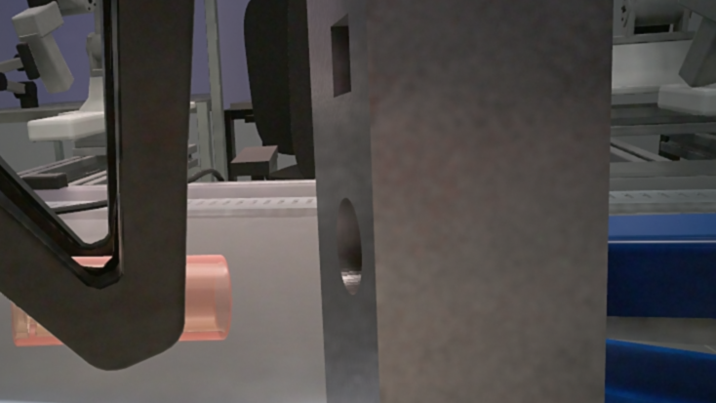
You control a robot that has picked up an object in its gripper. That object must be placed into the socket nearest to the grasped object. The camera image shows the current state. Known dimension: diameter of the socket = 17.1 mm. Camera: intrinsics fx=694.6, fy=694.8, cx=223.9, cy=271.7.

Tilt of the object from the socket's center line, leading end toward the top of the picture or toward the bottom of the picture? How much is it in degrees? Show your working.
Leading end at [222, 297]
10 mm back along its center line: [165, 298]
If it were straight, that would be at [165, 302]
The difference has a component of 3.7 px toward the top of the picture
At about 5.75 px/mm, that's 3.7 / 5.75 = 0.6 mm
Its back end leans asin(0.6 / 10) = 3° that way, so its leading end points toward the bottom of the picture
Answer: 3 degrees down

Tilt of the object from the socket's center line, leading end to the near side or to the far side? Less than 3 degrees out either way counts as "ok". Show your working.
If it were straight, the object would be seen about 87° from end-on
It's seen about 78° from end-on
Its back end leans 87 - 78 = 9° to the near side, so its leading end points to the far side
Answer: Far side

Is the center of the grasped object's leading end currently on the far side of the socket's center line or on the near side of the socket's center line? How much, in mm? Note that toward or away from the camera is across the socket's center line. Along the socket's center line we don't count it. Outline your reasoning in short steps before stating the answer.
Leading end at [222, 297], socket at [348, 246]
Gap along the axis ≈ 22.9 mm
Pushed straight in, it lands at [349, 286]
Its miss has a component of 1.9 px to the far side
Scale that way ≈ 1.38 px/mm
Offset = 1.9 / 1.38 = 1.4 mm
Answer: 1.4 mm to the far side

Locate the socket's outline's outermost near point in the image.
[361, 243]

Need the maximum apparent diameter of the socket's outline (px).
97

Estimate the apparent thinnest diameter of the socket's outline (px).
24

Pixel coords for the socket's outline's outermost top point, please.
[344, 198]

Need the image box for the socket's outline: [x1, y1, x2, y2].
[336, 197, 361, 294]

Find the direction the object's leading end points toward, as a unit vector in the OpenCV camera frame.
[0.98, -0.02, 0.22]
